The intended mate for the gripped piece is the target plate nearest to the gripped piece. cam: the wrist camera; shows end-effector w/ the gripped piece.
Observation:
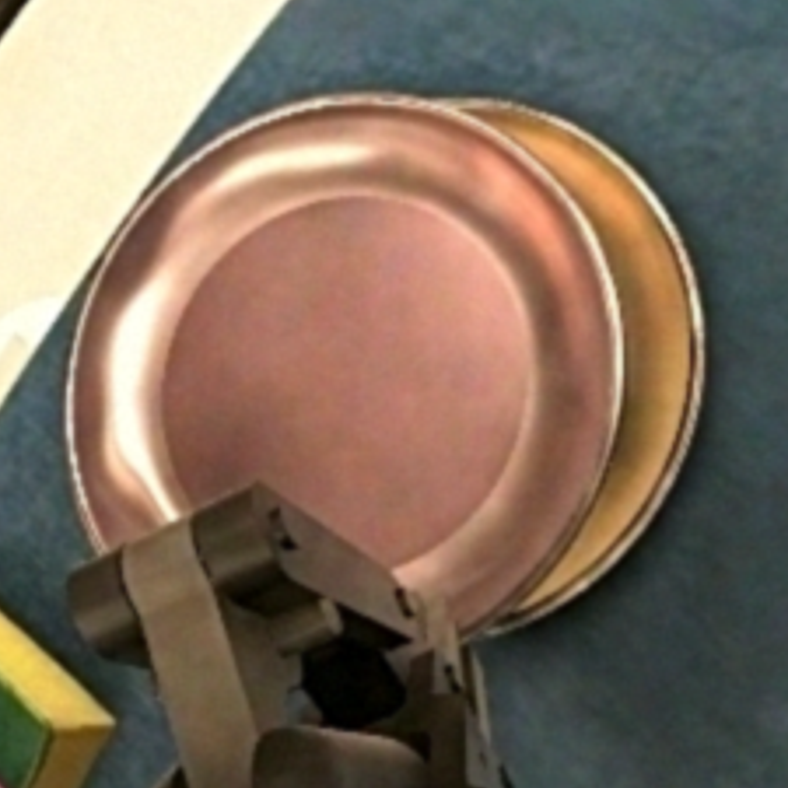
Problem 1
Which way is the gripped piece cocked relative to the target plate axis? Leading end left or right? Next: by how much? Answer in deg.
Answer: Left, 3°

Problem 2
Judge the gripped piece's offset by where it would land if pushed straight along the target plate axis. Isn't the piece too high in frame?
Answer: No

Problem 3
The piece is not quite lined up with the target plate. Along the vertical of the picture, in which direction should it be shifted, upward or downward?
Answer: Upward

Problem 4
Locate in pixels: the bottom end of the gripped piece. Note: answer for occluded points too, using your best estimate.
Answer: (333,381)

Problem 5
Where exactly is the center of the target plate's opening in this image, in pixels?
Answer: (409,353)

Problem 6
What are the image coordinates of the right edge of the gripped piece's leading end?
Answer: (567,361)

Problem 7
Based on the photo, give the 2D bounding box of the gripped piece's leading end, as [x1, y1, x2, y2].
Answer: [135, 166, 567, 618]

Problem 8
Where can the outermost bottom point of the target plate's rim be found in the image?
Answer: (412,634)

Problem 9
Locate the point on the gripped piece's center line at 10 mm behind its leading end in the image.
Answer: (317,373)

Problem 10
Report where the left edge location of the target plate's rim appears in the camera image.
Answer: (176,381)

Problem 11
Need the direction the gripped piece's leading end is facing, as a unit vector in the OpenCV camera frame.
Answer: [0.35, 0.16, 0.92]

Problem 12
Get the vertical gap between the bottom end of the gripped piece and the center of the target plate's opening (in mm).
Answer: 8 mm

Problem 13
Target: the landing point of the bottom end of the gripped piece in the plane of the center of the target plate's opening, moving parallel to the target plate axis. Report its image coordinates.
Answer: (347,389)

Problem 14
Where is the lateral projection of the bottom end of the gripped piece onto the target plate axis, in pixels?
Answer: (397,344)
